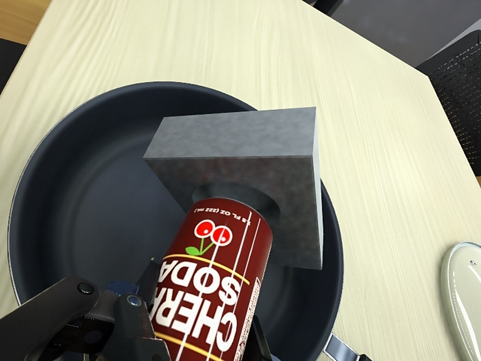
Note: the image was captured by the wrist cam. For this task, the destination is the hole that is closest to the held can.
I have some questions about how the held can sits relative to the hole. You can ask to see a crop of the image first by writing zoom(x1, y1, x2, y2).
zoom(100, 111, 350, 361)
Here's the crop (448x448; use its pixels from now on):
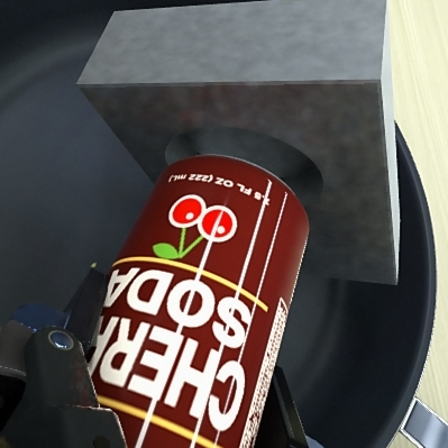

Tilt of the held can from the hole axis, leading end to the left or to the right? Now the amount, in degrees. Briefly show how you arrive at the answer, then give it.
Leading end at (236, 198)
50 mm back along its center line: (185, 328)
If it were straight, that would be at (201, 338)
The difference has a component of 17.7 px to the left
At about 3.21 px/mm, that's 17.7 / 3.21 = 5.5 mm
Its back end leans asin(5.5 / 50) = 6° that way, so its leading end points to the right
So: Right, 6 degrees

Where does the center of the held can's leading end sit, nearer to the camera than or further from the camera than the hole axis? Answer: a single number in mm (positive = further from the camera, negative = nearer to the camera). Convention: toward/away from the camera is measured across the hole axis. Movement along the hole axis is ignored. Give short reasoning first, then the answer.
Leading end at (236, 198), hole at (243, 174)
Gap along the axis ≈ 9.2 mm
Pushed straight in, it lands at (241, 177)
Its miss has a component of 3.2 px further from the camera
Scale that way ≈ 1.26 px/mm
Offset = 3.2 / 1.26 = 2.5 mm
So: +2.5

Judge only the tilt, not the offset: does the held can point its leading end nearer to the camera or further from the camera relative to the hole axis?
Further

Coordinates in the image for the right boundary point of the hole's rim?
(321, 193)

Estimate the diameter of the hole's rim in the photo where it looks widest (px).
162 px

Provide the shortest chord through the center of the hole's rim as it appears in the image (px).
78 px

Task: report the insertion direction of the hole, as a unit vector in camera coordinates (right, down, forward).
[0.20, -0.80, 0.56]
